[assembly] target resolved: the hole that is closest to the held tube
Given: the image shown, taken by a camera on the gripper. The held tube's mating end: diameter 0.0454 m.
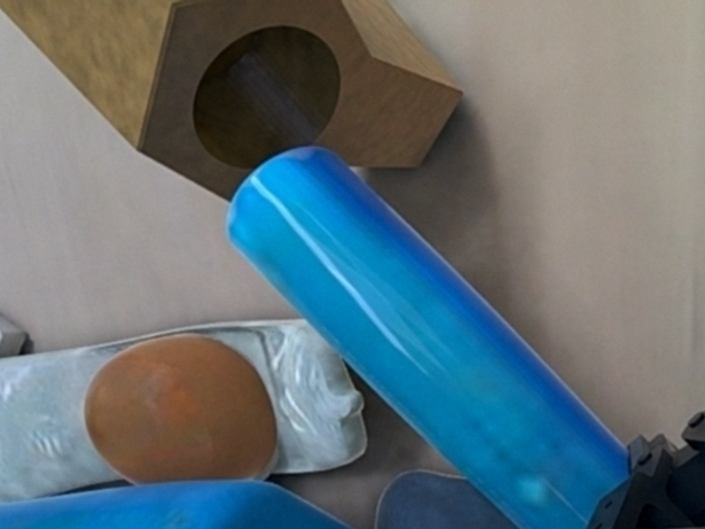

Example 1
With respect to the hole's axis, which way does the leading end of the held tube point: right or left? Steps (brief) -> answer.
Leading end at [287, 202]
50 mm back along its center line: [404, 319]
If it were straight, that would be at [399, 323]
The difference has a component of 6.3 px right
At about 3.04 px/mm, that's 6.3 / 3.04 = 2.1 mm
Its rear end leans asin(2.1 / 50) = 2° that way, so its leading end points left
Final answer: Left
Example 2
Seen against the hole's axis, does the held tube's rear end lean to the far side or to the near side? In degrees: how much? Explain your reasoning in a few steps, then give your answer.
If it were straight, the held tube would be seen about 60° from end-on
It's seen about 60° from end-on
Its rear end leans 60 - 60 = 0°
Final answer: 0°
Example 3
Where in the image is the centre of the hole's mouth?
[273, 104]
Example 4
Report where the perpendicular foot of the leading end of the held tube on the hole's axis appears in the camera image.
[326, 163]
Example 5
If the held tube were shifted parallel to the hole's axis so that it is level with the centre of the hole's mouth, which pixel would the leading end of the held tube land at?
[235, 145]
